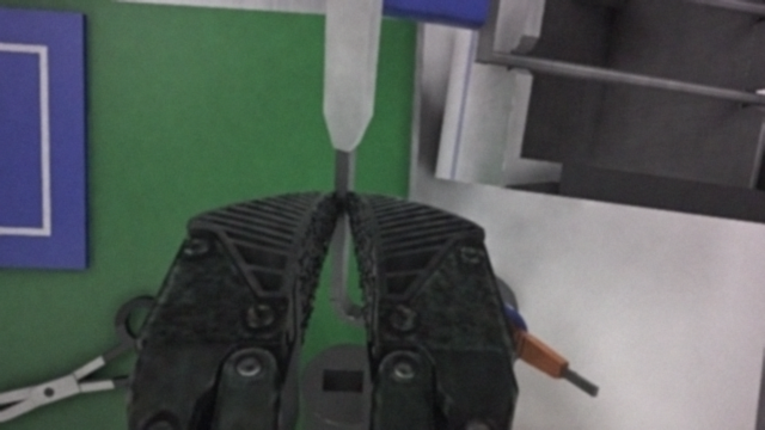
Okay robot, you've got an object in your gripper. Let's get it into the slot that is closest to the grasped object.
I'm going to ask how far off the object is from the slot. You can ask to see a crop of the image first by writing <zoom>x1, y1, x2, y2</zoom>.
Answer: <zoom>240, 220, 450, 430</zoom>
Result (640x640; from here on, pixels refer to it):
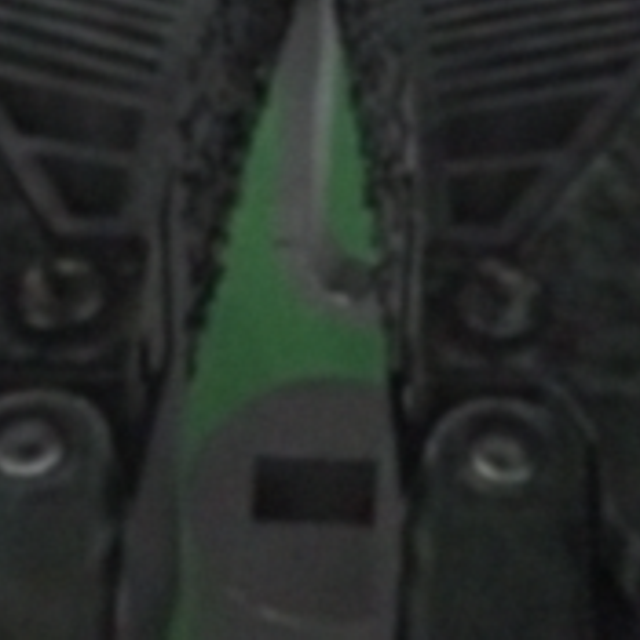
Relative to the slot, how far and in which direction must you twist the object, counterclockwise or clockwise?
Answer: Twist it 25° counterclockwise.
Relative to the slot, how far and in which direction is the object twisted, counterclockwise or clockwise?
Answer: It's twisted 25° clockwise.
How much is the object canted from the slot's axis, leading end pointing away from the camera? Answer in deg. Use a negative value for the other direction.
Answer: 0
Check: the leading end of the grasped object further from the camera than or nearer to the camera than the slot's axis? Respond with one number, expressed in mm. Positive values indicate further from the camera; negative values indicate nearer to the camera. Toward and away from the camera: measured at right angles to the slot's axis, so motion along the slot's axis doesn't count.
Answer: 4
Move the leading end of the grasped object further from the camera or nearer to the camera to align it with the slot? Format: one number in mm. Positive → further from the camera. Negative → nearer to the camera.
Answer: -4
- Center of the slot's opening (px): x=333, y=490
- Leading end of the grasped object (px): x=348, y=301
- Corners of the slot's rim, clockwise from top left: x=253, y=455, x=415, y=461, x=416, y=527, x=247, y=521
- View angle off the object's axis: 42 deg
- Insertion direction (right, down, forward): [-0.10, 0.80, 0.59]
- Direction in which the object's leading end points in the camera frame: [-0.09, 0.80, 0.59]
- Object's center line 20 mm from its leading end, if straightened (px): x=359, y=179
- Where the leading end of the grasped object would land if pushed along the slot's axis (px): x=333, y=467
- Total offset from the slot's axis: 4 mm
